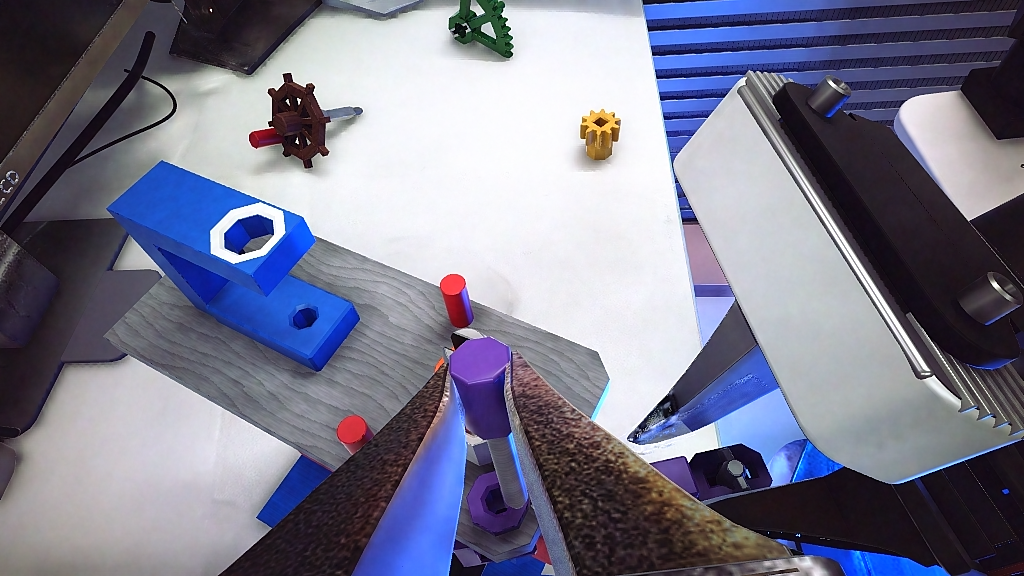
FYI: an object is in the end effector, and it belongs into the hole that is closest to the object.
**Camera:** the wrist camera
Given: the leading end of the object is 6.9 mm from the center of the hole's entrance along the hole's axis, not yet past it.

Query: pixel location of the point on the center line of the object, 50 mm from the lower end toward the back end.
(488, 394)
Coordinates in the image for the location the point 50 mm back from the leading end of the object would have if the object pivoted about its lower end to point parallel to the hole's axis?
(501, 438)
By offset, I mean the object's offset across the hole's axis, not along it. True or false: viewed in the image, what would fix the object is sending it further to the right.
False
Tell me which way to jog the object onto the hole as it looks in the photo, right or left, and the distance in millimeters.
Left, 5.4 millimeters
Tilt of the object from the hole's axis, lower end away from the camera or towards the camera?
towards
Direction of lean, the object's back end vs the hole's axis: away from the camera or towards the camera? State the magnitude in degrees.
away, 14°
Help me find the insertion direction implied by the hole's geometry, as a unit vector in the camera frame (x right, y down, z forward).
[0.08, 0.57, 0.82]
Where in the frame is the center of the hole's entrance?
(497, 499)
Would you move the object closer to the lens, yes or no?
No
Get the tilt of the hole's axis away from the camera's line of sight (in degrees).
17°
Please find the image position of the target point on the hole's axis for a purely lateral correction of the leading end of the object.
(495, 492)
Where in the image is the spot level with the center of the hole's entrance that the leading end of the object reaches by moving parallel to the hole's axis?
(519, 509)
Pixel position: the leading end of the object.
(517, 502)
